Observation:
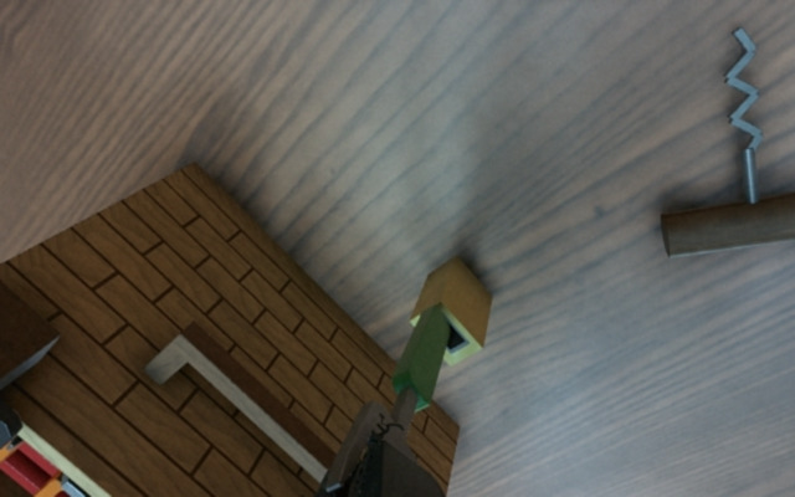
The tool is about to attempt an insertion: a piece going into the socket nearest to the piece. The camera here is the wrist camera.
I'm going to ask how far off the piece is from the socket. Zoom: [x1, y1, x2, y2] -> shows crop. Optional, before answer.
[330, 210, 540, 420]
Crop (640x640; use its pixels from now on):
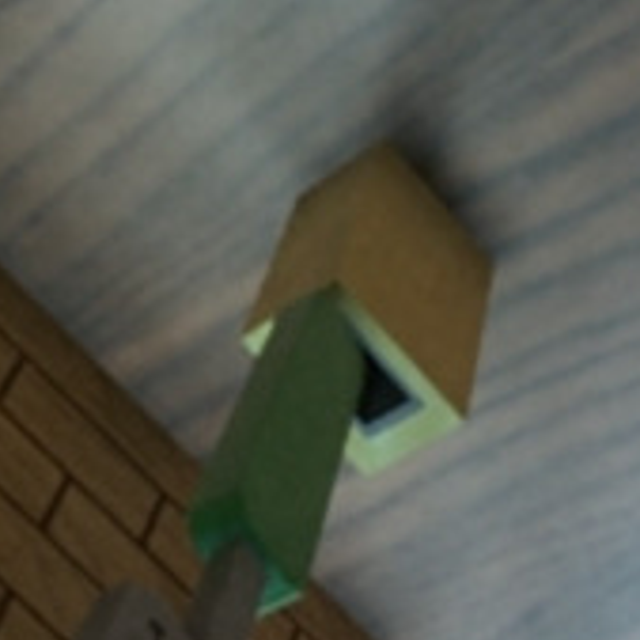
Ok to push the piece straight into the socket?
Not yet. Tilt the piece's rear end 14 degrees away from the camera, pivoting on its leading end. Roll it 8 degrees counterclockwise, as seen from its rear end. Shift the piece 5 mm right and 9 mm away from the camera. Then push it straight in.
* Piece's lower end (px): [325, 332]
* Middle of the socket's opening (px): [354, 375]
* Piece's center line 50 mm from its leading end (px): [261, 507]
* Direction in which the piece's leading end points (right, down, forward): [0.19, -0.21, 0.96]
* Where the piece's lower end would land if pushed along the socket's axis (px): [333, 309]
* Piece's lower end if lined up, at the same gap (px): [347, 400]
